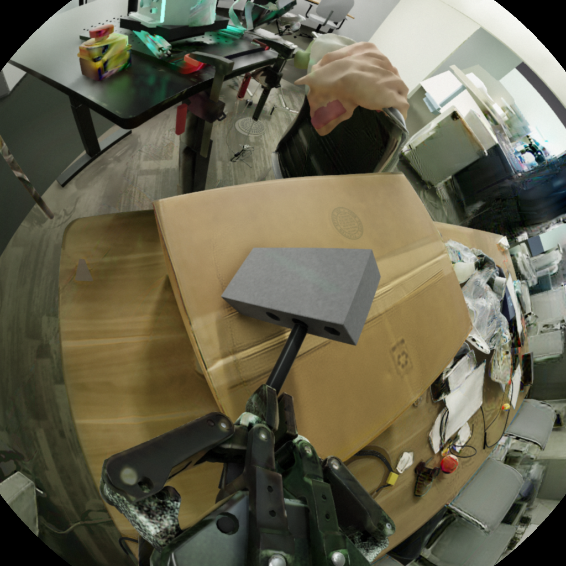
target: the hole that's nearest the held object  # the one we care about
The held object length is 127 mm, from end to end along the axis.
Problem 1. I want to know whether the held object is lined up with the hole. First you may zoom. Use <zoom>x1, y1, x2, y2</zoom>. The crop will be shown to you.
<zoom>240, 300, 340, 400</zoom>
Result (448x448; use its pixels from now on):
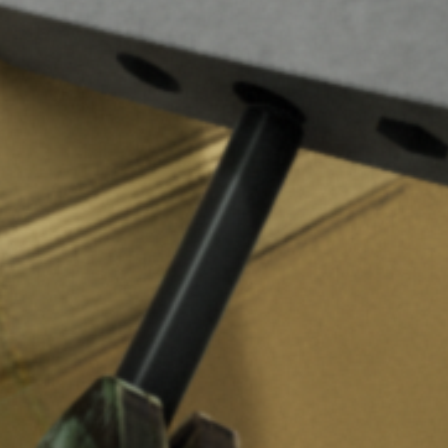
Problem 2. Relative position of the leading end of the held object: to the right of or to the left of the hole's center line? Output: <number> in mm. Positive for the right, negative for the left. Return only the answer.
2.1
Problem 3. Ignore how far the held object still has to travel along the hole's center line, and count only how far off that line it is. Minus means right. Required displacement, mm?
2.1 mm
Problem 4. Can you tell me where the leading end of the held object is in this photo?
(277, 116)
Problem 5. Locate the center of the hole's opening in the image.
(269, 103)
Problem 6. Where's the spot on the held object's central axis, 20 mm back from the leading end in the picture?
(226, 227)
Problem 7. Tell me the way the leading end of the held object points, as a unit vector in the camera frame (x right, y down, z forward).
[0.42, -0.78, 0.47]
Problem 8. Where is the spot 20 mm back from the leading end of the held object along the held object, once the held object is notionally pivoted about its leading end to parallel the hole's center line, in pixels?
(221, 226)
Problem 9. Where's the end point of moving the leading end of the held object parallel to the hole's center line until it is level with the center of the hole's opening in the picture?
(279, 112)
